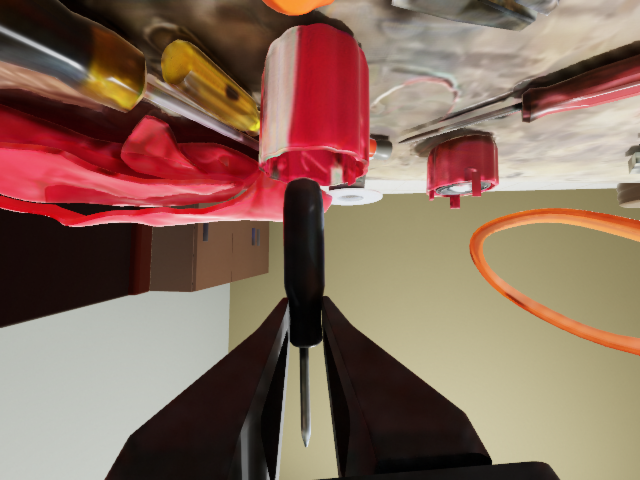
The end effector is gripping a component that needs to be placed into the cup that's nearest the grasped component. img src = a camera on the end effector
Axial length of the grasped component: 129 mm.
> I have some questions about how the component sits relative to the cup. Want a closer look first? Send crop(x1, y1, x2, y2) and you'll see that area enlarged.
crop(210, 80, 450, 320)
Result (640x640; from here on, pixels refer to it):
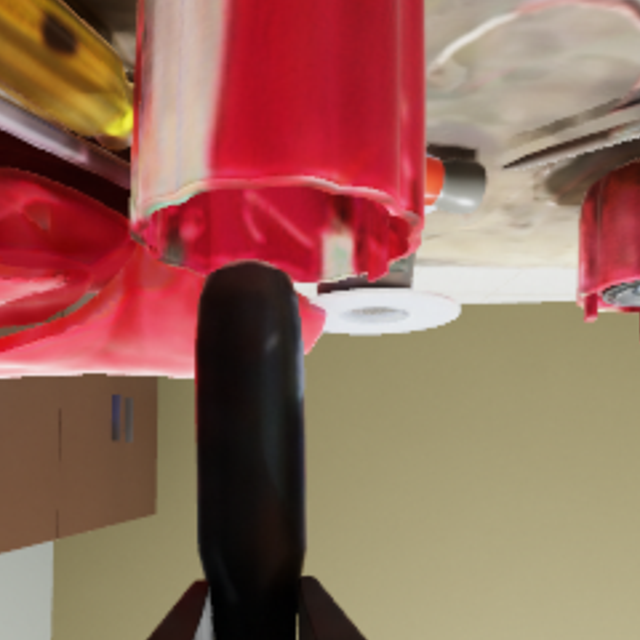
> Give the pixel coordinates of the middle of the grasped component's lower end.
[248, 267]
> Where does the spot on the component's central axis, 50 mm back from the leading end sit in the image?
[253, 529]
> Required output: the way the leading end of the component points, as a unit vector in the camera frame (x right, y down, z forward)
[-0.03, -1.00, 0.07]
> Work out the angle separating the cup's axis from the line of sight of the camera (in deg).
70°
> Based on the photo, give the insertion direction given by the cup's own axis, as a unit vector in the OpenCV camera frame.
[0.00, -1.00, 0.06]
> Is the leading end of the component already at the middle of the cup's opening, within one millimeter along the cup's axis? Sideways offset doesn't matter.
yes
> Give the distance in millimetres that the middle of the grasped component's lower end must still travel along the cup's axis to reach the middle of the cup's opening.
0.8 mm
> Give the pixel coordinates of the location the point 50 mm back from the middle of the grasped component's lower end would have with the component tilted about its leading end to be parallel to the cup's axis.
[246, 528]
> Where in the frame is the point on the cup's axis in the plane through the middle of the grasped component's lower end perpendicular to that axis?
[279, 248]
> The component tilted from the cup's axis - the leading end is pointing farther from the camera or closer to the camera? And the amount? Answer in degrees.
farther, 1°
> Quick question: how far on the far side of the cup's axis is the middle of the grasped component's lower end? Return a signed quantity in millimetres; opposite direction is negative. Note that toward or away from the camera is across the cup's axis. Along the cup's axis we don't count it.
10.9
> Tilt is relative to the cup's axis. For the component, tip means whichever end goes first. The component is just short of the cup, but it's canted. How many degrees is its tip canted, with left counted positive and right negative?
+2°
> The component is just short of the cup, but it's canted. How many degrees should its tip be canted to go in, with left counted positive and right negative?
-2°
